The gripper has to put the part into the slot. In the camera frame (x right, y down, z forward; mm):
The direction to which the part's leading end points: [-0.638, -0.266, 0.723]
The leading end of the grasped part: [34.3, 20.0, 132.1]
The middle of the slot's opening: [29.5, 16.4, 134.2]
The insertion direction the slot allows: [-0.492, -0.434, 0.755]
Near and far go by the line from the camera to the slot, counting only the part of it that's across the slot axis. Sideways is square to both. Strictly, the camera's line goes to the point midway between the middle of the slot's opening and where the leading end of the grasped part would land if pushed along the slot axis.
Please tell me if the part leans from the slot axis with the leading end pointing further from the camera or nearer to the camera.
nearer
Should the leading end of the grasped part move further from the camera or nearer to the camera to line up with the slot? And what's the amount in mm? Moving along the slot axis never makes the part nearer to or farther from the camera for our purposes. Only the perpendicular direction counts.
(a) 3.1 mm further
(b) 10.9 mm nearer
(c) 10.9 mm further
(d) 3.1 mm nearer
d
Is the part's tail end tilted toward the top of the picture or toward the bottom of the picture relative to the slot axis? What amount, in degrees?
13° up
